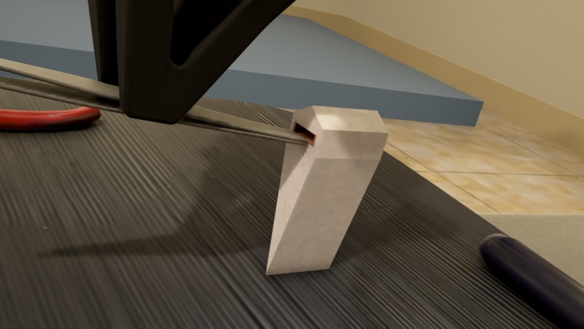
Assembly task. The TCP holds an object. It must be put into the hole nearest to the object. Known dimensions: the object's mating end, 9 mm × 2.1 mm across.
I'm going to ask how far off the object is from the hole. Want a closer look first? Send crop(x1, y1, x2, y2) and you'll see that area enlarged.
crop(210, 70, 340, 200)
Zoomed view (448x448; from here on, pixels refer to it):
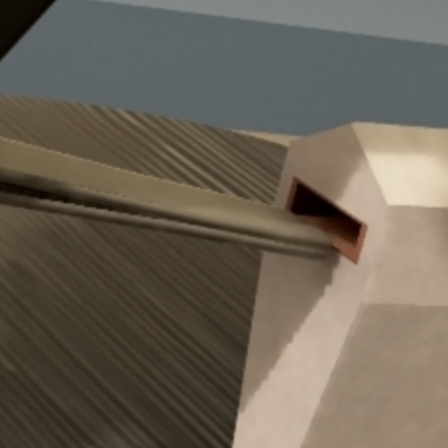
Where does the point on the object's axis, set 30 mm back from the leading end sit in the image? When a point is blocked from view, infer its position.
[43, 178]
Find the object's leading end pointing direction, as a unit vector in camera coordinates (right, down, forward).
[0.71, 0.12, 0.69]
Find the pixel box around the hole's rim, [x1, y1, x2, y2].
[289, 181, 361, 258]
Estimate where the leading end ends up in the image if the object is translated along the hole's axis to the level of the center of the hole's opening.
[319, 237]
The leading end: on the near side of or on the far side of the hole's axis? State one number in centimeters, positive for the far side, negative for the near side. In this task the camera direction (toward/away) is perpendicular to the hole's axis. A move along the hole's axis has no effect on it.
+0.06
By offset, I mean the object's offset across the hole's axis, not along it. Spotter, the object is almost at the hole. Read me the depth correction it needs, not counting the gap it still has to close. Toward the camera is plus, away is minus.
+0.6 mm
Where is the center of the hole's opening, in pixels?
[324, 219]
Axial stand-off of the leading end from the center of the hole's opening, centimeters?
0.06 cm
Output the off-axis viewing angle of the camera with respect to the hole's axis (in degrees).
53 degrees
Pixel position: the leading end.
[313, 237]
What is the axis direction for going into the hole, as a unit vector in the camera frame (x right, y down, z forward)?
[0.81, 0.01, 0.59]
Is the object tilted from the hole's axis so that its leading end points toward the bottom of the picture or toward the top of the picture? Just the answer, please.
Down
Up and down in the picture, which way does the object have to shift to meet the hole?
Up
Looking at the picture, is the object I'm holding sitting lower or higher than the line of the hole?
lower
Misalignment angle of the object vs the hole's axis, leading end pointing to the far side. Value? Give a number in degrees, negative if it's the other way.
+8
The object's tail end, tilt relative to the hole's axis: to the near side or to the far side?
Near side
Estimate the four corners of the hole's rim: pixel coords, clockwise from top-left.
[298, 181], [361, 224], [352, 258], [289, 215]
